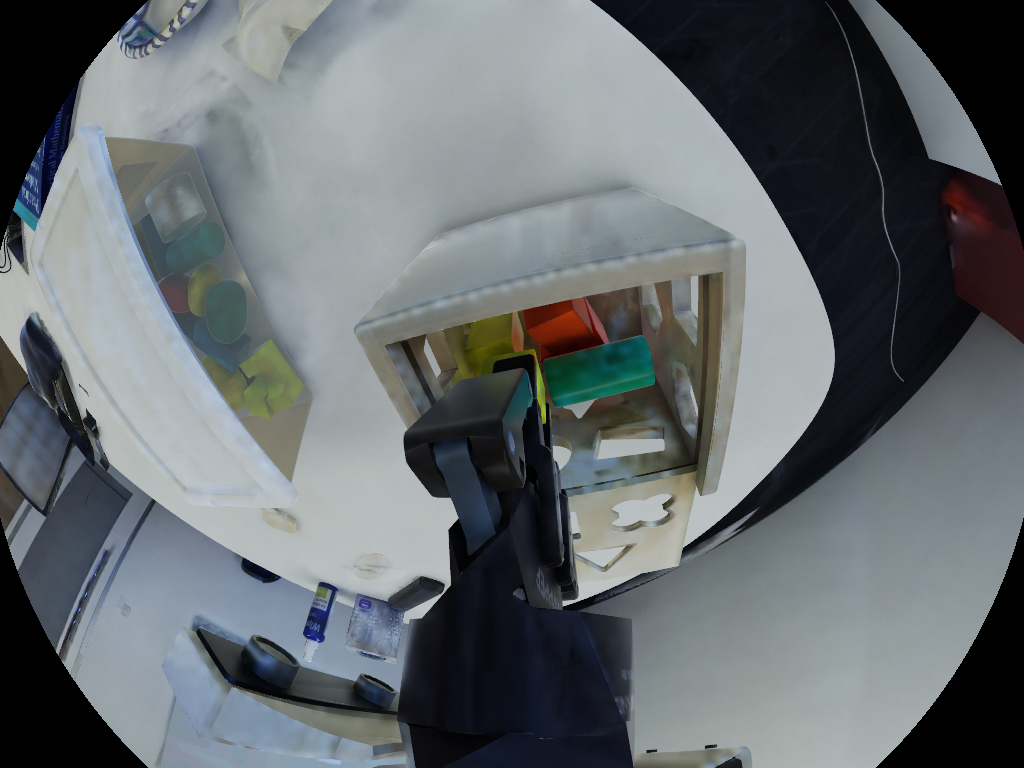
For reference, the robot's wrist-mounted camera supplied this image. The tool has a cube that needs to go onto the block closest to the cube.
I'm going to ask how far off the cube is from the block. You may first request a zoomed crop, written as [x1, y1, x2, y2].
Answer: [400, 310, 600, 510]
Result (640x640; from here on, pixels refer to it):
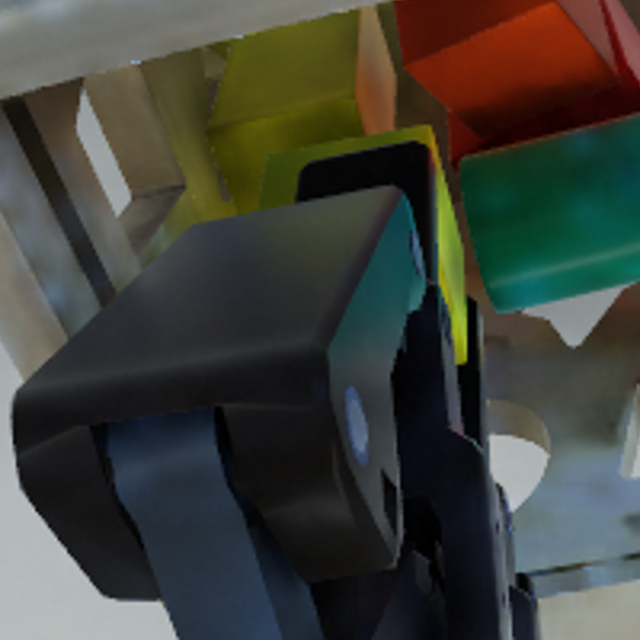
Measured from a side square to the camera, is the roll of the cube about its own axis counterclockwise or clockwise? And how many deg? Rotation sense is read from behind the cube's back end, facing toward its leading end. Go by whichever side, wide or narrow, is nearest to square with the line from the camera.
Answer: counterclockwise, 17 degrees
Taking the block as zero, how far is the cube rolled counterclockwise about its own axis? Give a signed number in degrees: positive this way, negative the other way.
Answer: -2
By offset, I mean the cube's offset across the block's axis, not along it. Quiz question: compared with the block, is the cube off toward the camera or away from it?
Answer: Toward it
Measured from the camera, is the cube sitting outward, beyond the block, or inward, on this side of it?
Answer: Inward
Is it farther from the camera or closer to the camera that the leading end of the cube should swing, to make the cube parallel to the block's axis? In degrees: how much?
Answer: farther, 3 degrees
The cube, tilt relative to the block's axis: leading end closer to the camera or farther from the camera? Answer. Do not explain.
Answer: closer
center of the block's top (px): (300, 179)
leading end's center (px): (367, 203)
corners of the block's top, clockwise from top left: (202, 132), (353, 97), (394, 223), (252, 253)
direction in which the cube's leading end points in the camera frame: [0.04, -0.64, 0.77]
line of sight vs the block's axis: 34 degrees
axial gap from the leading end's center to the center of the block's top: 10 mm
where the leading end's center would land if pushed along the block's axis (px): (369, 171)
